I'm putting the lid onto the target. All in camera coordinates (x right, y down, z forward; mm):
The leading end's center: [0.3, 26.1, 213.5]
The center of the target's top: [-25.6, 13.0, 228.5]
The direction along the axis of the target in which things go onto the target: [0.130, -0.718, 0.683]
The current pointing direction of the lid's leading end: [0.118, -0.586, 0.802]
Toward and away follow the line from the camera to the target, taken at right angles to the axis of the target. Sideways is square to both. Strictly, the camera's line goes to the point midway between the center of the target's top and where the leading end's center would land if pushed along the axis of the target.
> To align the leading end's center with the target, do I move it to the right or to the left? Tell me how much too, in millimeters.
Left, 27 mm
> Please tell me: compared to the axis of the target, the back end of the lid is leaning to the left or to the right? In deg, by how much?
Left, 1 degree
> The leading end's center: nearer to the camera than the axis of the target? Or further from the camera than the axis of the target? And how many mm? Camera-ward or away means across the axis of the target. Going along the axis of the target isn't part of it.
Nearer, 7 mm
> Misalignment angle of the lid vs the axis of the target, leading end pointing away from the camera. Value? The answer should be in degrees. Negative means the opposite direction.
10
